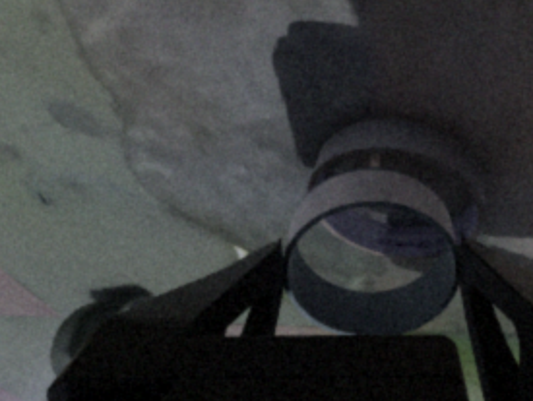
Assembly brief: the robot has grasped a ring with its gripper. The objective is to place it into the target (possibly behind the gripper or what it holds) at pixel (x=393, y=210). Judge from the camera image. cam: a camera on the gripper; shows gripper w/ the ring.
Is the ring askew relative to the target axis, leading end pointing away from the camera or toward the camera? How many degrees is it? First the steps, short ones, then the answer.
If it were straight, the ring would be seen about 58° from end-on
It's seen about 41° from end-on
Its back end leans 58 - 41 = 17° toward the camera, so its leading end points away from the camera
Answer: away, 17 deg
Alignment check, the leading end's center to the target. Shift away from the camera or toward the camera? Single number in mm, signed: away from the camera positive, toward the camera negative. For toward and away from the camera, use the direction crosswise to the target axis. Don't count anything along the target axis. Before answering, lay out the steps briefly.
Leading end at [371, 235], target at [393, 210]
Gap along the axis ≈ 16.6 mm
Pushed straight in, it lands at [378, 199]
Its miss has a component of 7.6 px toward the camera
Scale that way ≈ 1.48 px/mm
Offset = 7.6 / 1.48 = 5.1 mm
Answer: 5.1
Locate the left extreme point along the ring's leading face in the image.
[290, 227]
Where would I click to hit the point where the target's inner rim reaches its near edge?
[405, 155]
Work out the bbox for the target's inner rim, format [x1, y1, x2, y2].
[313, 154, 476, 256]
